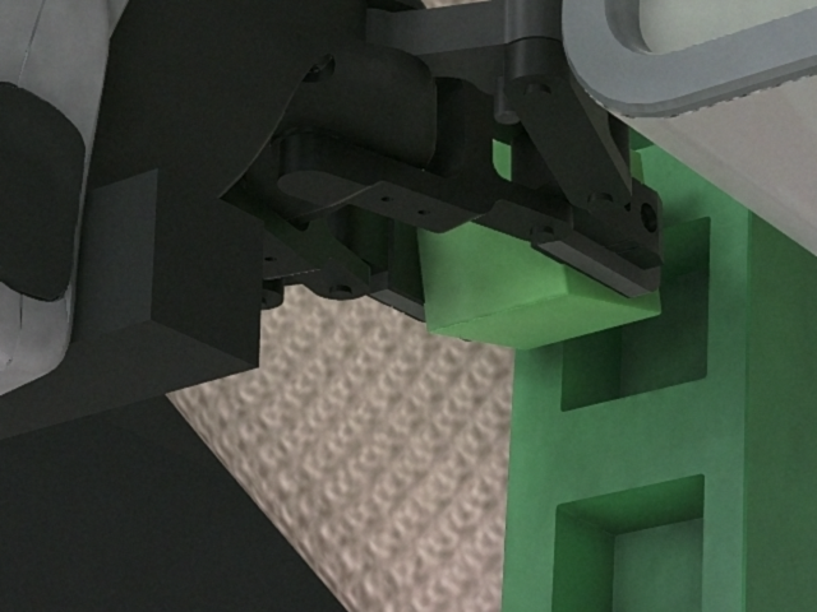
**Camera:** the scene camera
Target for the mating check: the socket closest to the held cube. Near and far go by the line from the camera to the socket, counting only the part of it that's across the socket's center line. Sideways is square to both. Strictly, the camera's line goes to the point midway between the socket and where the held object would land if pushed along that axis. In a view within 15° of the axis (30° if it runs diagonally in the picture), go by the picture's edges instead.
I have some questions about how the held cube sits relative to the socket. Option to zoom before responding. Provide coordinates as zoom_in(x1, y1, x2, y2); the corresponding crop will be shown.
zoom_in(367, 40, 817, 490)
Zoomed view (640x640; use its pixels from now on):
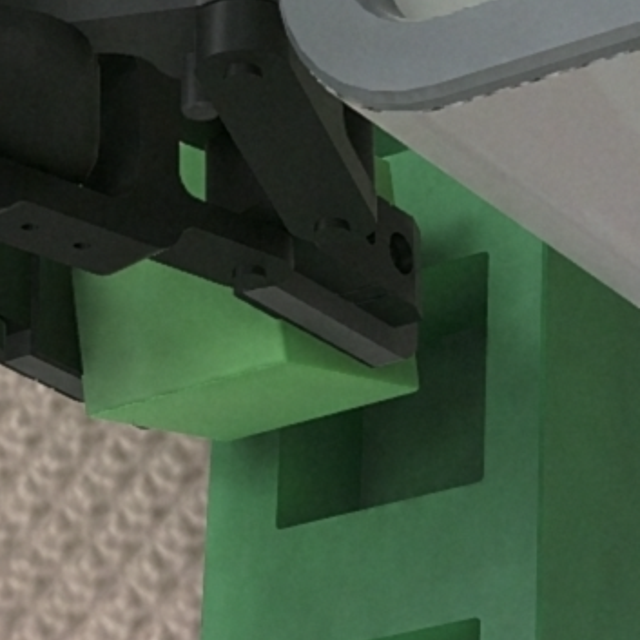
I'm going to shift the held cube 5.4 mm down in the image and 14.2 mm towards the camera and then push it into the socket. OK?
No. Tilt the held cube's rear end 11° up in the image and 10° away from the camera, pivoting on its leading end. Then make that move, and guide it straight in.
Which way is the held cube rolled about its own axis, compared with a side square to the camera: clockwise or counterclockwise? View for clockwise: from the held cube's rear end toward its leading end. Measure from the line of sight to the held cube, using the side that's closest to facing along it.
Counterclockwise
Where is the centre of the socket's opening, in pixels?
(381, 391)
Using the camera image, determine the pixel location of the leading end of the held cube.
(307, 302)
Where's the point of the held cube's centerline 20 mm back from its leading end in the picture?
(231, 285)
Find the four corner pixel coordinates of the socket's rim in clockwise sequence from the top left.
(285, 306), (489, 250), (483, 481), (275, 530)
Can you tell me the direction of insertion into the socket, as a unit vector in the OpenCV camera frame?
[0.63, 0.36, 0.69]
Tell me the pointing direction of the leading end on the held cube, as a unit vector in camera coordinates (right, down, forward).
[0.61, 0.11, 0.79]
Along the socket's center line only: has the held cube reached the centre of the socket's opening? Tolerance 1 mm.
No
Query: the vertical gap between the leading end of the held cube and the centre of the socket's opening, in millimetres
9.1
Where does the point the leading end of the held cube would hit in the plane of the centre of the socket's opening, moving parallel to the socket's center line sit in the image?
(342, 324)
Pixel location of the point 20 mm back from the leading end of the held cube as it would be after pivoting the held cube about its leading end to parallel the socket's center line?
(228, 252)
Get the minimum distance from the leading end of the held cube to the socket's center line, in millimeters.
15.2
